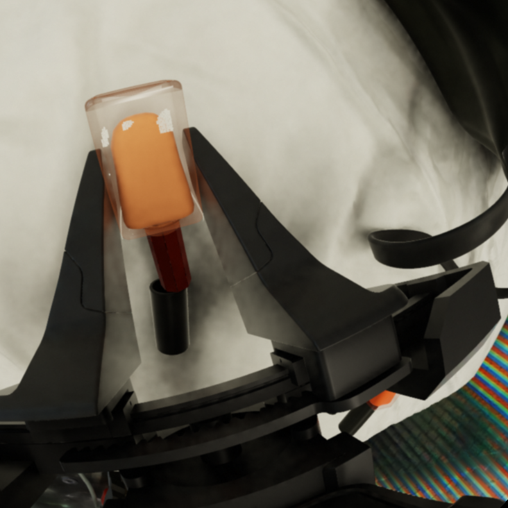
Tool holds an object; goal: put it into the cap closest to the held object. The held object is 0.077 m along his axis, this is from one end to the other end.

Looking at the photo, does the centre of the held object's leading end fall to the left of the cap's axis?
no
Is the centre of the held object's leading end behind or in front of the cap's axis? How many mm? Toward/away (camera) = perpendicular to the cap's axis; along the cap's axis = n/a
in front, 6.9 mm
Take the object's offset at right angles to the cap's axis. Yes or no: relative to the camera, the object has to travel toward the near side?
No
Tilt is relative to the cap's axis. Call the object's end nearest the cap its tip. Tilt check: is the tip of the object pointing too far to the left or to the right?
right
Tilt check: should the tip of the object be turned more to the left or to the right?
left
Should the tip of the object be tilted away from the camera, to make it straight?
No
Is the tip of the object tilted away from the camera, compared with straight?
Yes
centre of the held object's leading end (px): (176, 281)
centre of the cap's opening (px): (168, 285)
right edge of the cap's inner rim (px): (184, 284)
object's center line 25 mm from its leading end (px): (163, 231)
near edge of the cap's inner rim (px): (168, 293)
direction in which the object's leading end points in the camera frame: [0.15, 0.84, 0.51]
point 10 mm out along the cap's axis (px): (166, 264)
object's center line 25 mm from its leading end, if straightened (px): (173, 223)
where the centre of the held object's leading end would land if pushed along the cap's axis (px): (176, 292)
